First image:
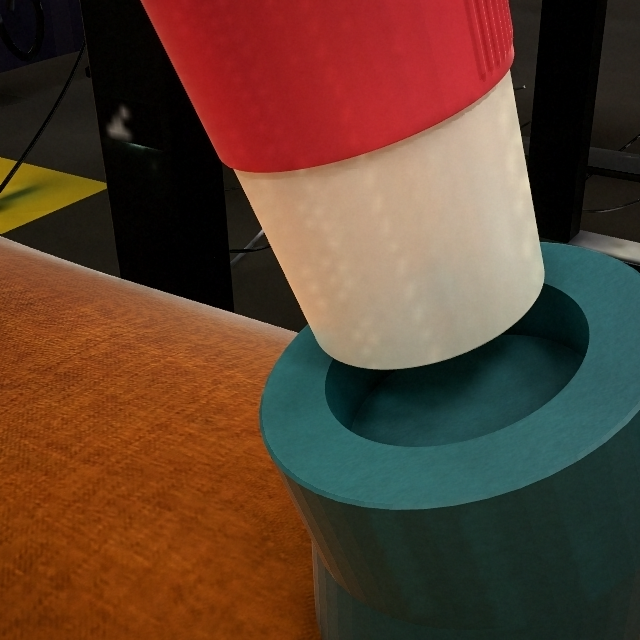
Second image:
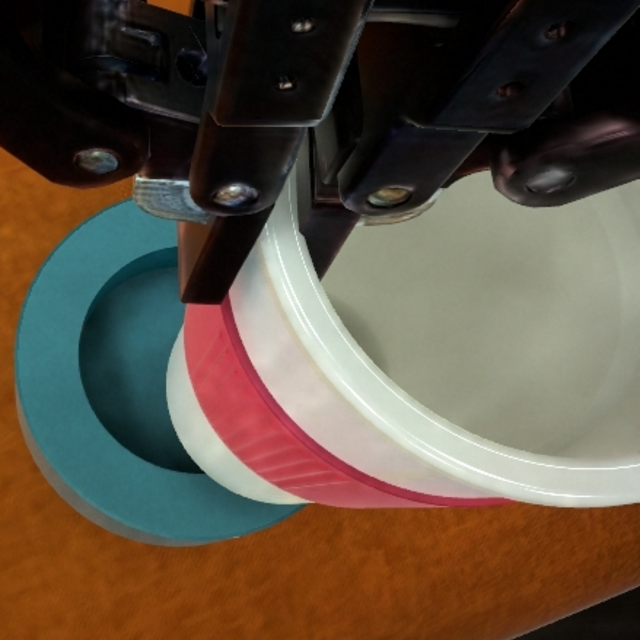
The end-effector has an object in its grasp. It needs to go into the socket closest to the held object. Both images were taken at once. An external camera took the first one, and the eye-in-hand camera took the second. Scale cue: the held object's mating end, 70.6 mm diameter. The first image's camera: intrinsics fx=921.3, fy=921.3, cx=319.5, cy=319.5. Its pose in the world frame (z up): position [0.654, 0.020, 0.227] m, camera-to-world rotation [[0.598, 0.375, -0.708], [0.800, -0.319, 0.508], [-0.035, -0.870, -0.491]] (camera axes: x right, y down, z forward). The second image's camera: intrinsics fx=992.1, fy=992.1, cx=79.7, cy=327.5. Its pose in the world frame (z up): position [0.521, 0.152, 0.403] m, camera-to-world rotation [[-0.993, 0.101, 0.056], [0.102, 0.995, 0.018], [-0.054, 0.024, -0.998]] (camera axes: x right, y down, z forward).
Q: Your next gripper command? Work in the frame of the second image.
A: Move the object 24.4 mm left and 10.7 mm up in the image. Then push it straight in.
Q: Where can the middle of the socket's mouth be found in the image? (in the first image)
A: (451, 353)
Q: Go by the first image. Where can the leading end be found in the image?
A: (426, 297)
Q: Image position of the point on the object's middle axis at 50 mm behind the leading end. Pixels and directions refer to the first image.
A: (376, 142)
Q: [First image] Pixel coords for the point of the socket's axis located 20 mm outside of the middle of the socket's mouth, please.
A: (431, 292)
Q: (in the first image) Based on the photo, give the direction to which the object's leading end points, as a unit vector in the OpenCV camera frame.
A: [0.32, 0.81, 0.50]
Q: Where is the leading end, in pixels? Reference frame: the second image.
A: (277, 389)
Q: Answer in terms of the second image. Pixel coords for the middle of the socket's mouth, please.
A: (195, 356)
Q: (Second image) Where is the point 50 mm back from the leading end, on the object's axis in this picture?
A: (328, 353)
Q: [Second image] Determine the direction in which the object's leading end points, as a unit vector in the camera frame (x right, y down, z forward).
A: [-0.06, 0.24, 0.97]
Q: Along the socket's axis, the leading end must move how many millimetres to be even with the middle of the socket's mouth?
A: 2.8 mm
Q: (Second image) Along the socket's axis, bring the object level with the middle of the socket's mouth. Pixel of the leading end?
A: (275, 391)
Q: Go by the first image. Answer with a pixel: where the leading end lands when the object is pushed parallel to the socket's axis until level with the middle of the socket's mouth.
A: (429, 305)
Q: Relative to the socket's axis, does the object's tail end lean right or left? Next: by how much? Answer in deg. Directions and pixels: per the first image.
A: 0°
